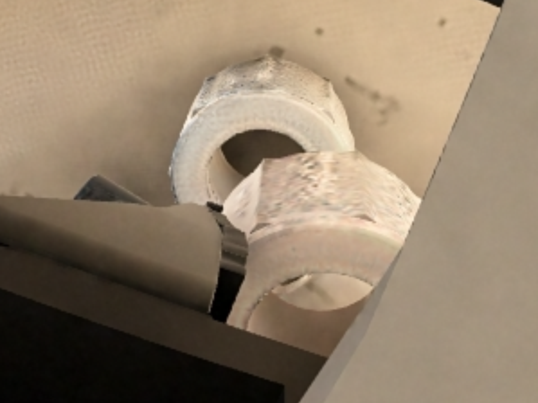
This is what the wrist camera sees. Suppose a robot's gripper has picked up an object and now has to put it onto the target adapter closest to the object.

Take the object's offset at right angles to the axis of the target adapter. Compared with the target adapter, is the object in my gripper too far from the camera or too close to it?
It's too close to the camera.
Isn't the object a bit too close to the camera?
Yes
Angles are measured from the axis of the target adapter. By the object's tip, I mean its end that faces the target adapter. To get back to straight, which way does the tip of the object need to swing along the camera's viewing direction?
Away from the camera
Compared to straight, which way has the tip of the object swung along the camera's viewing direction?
Toward the camera
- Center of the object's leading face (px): (321, 253)
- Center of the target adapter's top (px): (261, 181)
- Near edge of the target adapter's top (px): (265, 92)
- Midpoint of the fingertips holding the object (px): (323, 282)
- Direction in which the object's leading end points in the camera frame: [0.00, -0.40, 0.92]
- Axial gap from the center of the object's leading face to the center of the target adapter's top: 35.9 mm
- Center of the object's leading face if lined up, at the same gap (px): (250, 262)
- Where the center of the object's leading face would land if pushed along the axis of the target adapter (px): (320, 173)
